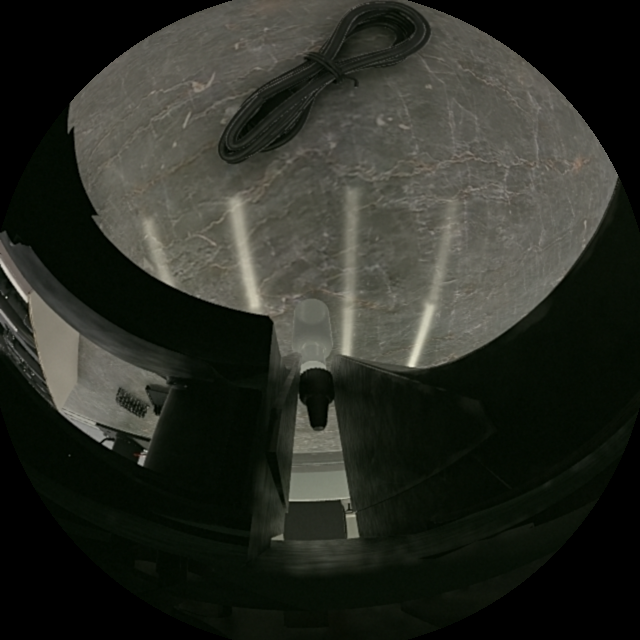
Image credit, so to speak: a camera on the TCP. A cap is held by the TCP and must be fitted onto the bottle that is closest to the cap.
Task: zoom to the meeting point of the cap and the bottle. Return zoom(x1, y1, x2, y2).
zoom(250, 330, 370, 450)
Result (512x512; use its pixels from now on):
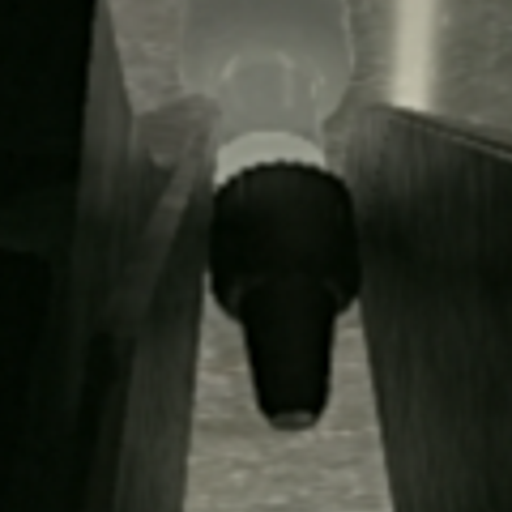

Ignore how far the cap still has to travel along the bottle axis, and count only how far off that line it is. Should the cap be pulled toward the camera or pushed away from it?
pulled

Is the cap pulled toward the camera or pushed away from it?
pushed

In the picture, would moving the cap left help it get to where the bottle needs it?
Yes

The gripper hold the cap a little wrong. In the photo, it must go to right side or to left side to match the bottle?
Left side

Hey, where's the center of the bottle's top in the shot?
(268, 168)

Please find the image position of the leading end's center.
(281, 204)

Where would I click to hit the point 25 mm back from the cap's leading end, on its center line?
(293, 418)

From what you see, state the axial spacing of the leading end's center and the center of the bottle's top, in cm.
0.13 cm

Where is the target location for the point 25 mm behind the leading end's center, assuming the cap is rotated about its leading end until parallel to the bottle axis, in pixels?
(290, 417)

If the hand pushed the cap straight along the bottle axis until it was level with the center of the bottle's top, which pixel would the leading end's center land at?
(281, 194)
